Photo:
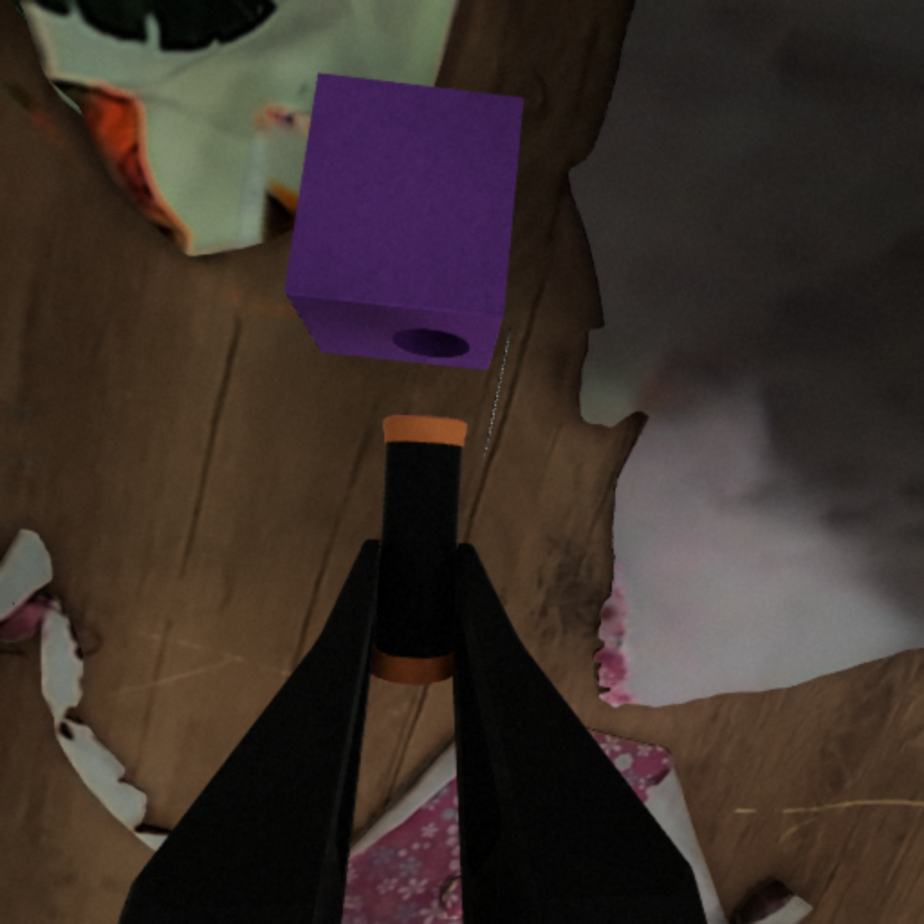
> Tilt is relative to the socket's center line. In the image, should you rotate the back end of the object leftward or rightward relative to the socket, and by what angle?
Leftward, 3°

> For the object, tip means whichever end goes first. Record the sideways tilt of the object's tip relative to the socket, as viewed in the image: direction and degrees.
Left, 3°

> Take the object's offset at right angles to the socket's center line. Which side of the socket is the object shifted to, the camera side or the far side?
The camera side, 9.8 mm.

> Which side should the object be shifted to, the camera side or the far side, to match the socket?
The far side, 9.8 mm.

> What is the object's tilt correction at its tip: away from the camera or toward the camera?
The tip needs 6° away from the camera.

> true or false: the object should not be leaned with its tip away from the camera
false
